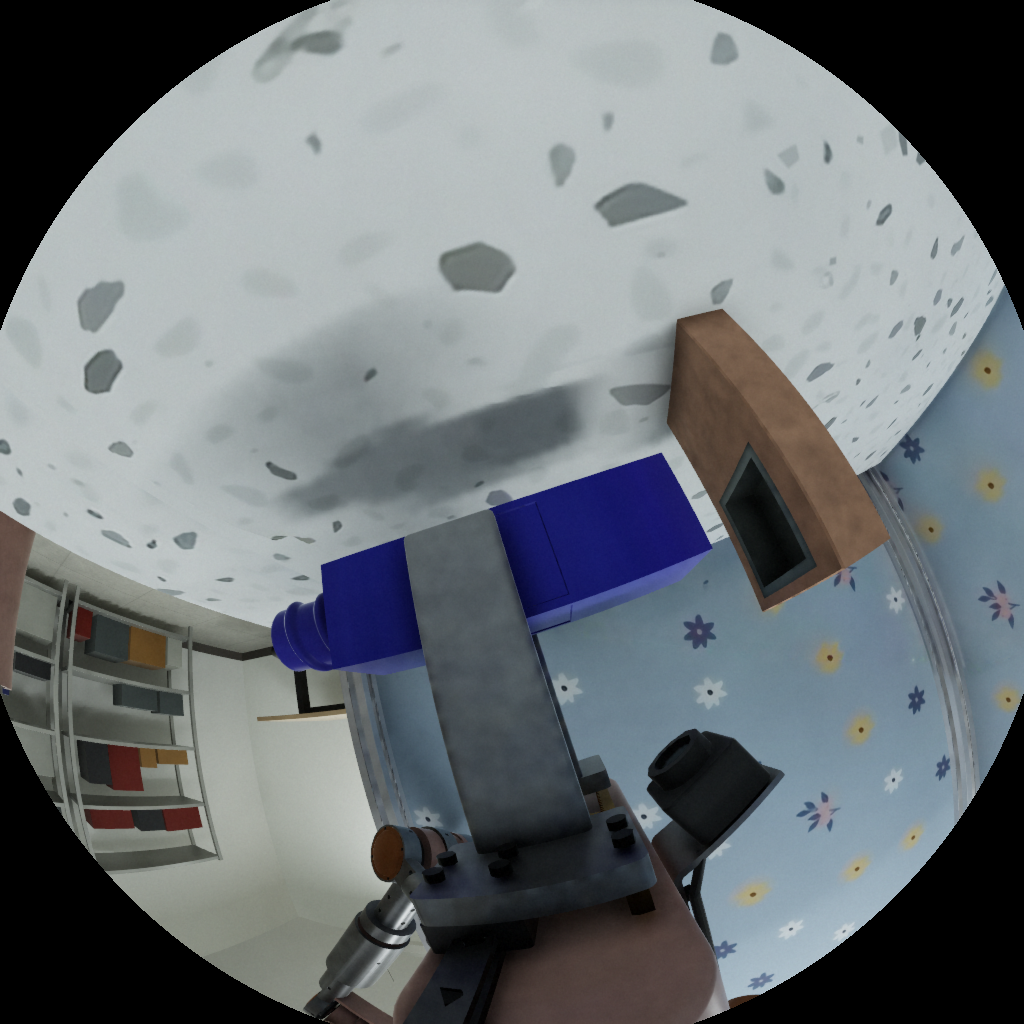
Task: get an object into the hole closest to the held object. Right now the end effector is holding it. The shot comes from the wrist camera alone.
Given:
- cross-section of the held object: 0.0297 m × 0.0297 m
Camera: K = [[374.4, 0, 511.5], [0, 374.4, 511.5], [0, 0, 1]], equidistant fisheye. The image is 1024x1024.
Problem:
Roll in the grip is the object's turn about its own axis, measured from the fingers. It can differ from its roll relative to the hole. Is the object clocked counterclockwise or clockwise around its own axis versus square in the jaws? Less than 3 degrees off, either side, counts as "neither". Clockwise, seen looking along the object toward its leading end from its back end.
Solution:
neither
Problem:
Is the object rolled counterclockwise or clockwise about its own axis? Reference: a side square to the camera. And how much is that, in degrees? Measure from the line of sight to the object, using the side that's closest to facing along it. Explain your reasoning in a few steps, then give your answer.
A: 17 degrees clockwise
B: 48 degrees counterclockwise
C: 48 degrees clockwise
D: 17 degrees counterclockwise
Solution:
Across its leading end, its midline runs from [651, 479] to [694, 566]
Square to the camera, that would run from [655, 474] to [689, 569]
So it's rolled about 17° counterclockwise
So: D
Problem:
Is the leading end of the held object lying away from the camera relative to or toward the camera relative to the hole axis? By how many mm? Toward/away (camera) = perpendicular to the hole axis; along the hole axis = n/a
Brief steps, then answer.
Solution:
Leading end at [673, 521], hole at [760, 527]
Gap along the axis ≈ 27.9 mm
Pushed straight in, it lands at [749, 490]
Its miss has a component of 3.4 px toward the camera
Scale that way ≈ 1.44 px/mm
Offset = 3.4 / 1.44 = 2.4 mm
So: Toward, 2.4 mm
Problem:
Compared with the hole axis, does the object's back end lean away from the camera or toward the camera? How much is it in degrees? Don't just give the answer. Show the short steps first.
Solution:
If it were straight, the object would be seen about 74° from end-on
It's seen about 67° from end-on
Its back end leans 74 - 67 = 7° toward the camera, so its leading end points away from the camera
So: Toward, 7 degrees
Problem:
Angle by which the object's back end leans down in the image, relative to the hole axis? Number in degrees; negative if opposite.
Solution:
0
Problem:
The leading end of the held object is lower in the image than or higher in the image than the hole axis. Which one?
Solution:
Higher
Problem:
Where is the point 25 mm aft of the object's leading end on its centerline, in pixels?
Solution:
[595, 549]
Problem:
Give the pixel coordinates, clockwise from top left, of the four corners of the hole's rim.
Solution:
[751, 457], [806, 558], [764, 587], [725, 505]
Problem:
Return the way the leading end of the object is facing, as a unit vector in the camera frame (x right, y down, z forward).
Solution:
[0.95, -0.31, 0.00]
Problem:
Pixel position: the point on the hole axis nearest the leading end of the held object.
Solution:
[685, 560]
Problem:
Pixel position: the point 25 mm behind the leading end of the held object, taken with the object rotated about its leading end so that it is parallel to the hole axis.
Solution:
[594, 550]
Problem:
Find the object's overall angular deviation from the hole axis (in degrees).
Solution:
7 degrees
